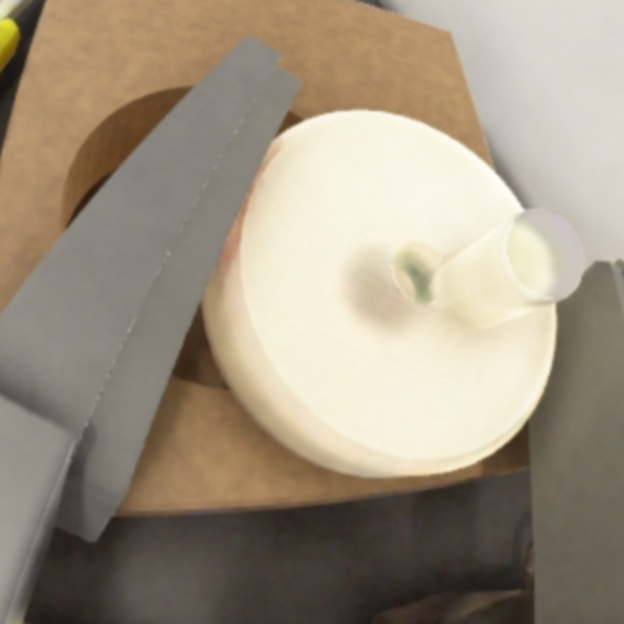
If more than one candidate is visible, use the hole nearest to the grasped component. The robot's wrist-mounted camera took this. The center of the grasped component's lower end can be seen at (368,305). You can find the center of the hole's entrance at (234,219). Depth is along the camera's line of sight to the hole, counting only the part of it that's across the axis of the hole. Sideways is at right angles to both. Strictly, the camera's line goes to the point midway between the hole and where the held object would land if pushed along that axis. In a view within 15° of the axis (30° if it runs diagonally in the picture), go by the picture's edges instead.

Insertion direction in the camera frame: [-0.50, 0.48, 0.72]
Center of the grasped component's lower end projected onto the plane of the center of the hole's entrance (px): (355,315)
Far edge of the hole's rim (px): (324,134)
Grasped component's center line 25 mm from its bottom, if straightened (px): (497,200)
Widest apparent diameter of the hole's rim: 339 px
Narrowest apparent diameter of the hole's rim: 287 px
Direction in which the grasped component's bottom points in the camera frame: [-0.49, 0.39, 0.78]

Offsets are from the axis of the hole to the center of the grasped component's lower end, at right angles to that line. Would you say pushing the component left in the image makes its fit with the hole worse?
No

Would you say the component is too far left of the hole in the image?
No

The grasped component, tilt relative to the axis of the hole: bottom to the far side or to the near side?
Far side
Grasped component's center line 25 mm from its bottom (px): (496,223)
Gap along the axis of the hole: 3.3 mm
